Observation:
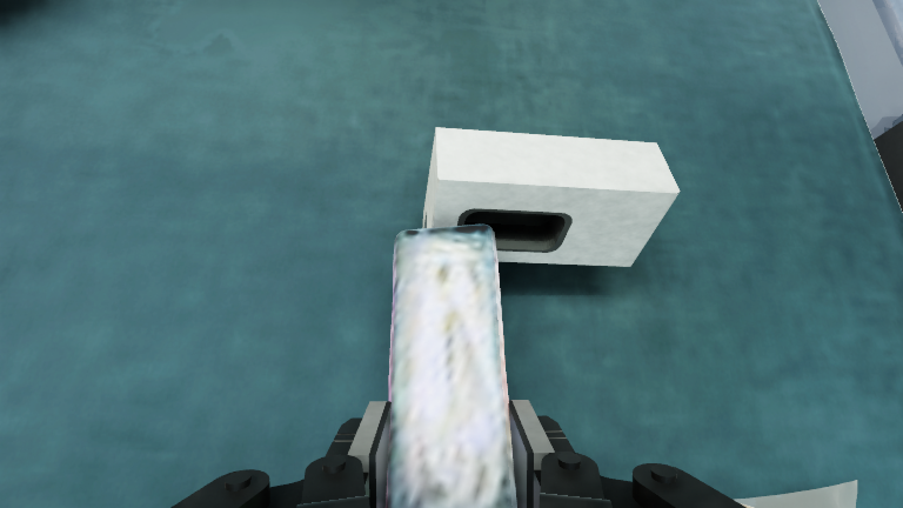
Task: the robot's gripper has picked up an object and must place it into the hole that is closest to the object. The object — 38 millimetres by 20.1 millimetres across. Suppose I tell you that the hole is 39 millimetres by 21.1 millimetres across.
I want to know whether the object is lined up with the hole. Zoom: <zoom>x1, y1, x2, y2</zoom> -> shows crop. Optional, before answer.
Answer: <zoom>310, 78, 740, 508</zoom>
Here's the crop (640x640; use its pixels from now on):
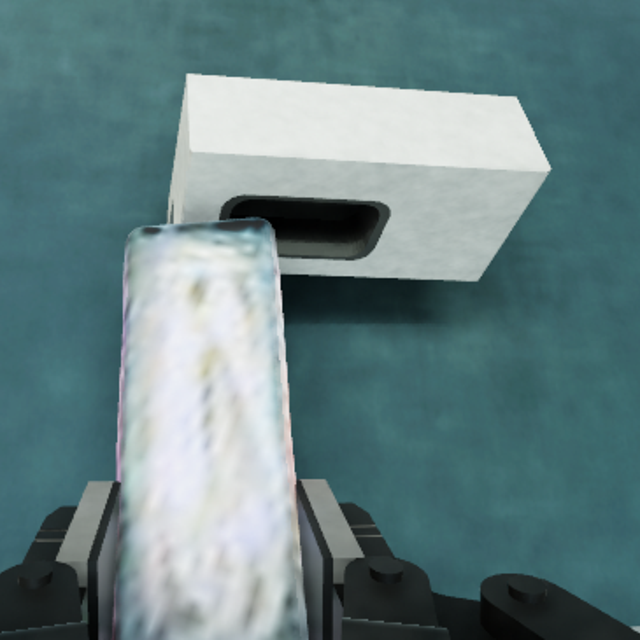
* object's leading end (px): (200, 237)
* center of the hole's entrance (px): (301, 229)
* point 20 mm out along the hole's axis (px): (311, 290)
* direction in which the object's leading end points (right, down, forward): [-0.03, -0.81, 0.59]
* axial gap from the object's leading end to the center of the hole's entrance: 1.4 mm
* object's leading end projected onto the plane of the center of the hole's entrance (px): (200, 233)

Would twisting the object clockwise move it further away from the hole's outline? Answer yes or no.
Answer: No

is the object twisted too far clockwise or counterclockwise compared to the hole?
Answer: counterclockwise

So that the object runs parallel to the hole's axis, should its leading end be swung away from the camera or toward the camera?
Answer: away

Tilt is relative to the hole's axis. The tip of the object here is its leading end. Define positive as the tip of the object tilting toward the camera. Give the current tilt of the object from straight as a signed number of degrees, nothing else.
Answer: 3

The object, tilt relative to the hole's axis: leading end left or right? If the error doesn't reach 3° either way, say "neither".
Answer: neither

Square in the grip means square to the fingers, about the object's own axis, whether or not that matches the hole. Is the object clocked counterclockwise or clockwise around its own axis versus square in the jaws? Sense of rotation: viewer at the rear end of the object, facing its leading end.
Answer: counterclockwise
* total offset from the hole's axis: 26.4 mm
